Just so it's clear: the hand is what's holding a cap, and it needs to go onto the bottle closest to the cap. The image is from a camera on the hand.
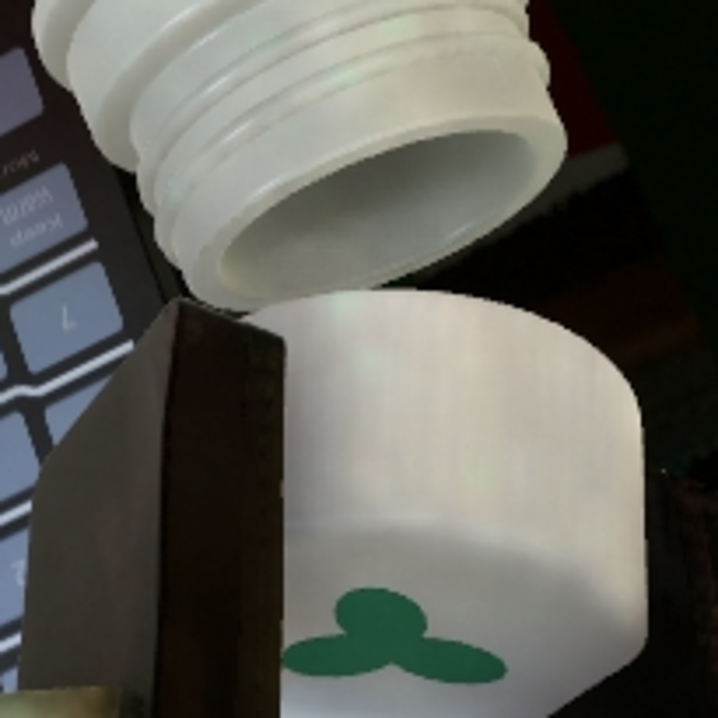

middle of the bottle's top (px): (378, 220)
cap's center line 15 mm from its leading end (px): (393, 627)
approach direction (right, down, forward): [-0.33, -0.87, 0.38]
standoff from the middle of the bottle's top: 9.7 mm
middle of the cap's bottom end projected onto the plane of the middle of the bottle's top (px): (345, 281)
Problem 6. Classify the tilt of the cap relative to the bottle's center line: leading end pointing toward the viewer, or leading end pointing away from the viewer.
away
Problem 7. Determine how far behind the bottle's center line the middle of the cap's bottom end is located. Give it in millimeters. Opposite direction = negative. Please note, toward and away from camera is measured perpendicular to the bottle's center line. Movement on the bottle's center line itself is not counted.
8.7
